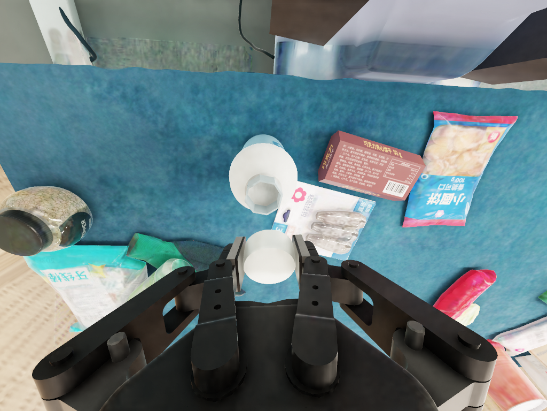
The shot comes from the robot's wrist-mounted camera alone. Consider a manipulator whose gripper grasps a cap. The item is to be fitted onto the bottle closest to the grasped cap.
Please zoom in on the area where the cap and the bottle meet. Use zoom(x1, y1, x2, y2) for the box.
zoom(200, 140, 370, 310)
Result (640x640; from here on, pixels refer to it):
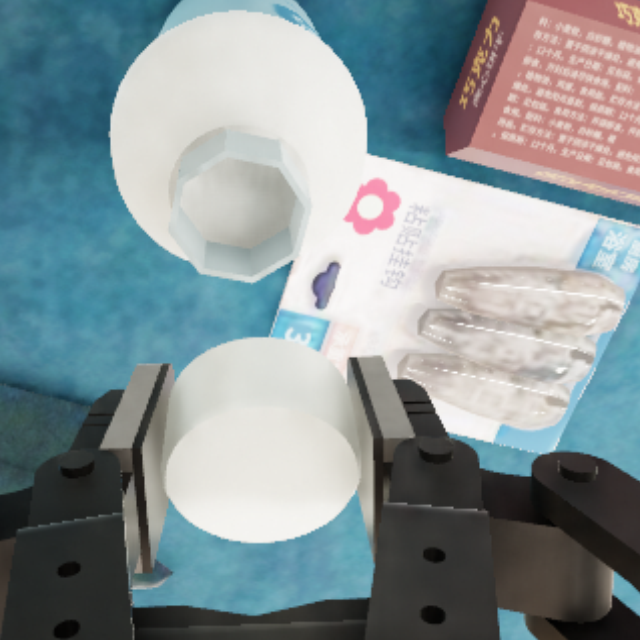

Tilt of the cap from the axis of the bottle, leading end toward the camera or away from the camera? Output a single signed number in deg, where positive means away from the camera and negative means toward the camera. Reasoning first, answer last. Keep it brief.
If it were straight, the cap would be seen about 38° from end-on
It's seen about 43° from end-on
Its tail end leans 43 - 38 = 5° away from the camera, so its leading end points toward the camera
Answer: -5

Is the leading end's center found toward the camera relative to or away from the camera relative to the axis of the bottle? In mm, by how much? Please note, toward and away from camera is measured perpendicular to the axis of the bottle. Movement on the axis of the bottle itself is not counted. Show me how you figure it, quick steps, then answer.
Leading end at (260, 410), bottle at (239, 219)
Gap along the axis ≈ 24.6 mm
Pushed straight on, it lands at (257, 341)
Its miss has a component of 122.1 px away from the camera
Scale that way ≈ 4.07 px/mm
Offset = 122.1 / 4.07 = 30.0 mm
Answer: away, 30.0 mm
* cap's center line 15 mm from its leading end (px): (262, 469)
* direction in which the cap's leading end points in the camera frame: [-0.04, -0.51, 0.86]
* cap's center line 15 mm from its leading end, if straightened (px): (262, 463)
